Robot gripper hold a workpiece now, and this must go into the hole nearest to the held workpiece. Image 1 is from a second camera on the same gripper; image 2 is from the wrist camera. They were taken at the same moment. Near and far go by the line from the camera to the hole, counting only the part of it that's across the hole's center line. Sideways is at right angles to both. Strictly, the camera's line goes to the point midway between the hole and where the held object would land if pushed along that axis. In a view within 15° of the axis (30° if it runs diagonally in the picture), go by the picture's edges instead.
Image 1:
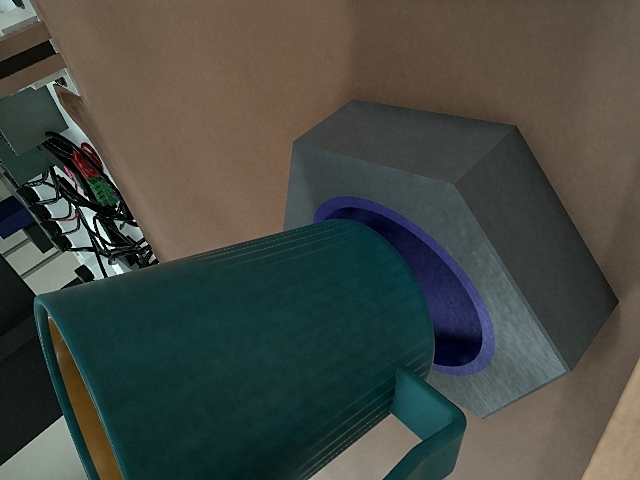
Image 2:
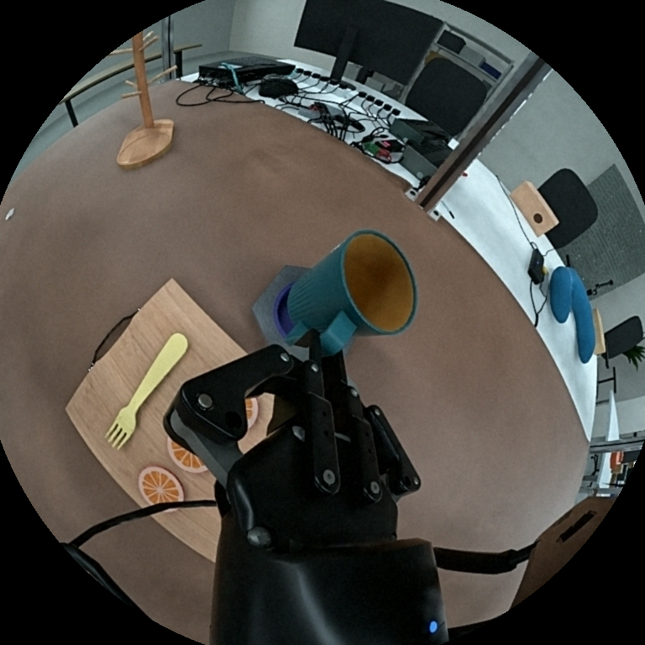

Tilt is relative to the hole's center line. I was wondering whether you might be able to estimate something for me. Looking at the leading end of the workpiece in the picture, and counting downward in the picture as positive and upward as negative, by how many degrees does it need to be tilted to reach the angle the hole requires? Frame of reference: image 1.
-14.6°
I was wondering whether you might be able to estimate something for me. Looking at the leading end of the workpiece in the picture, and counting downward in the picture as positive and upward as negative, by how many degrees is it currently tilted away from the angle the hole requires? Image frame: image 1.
+14.6°
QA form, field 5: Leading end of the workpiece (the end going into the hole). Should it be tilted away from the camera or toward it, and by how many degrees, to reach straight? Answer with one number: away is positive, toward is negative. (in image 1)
-12.9°
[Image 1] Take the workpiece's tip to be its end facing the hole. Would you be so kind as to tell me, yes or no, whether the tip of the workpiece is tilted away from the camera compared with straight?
Yes
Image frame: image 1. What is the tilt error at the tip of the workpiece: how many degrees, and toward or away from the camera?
12.9° away from the camera
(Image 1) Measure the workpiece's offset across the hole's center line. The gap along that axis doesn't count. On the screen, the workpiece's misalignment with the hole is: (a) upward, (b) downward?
(a) upward
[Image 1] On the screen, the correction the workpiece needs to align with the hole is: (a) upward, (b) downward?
(b) downward
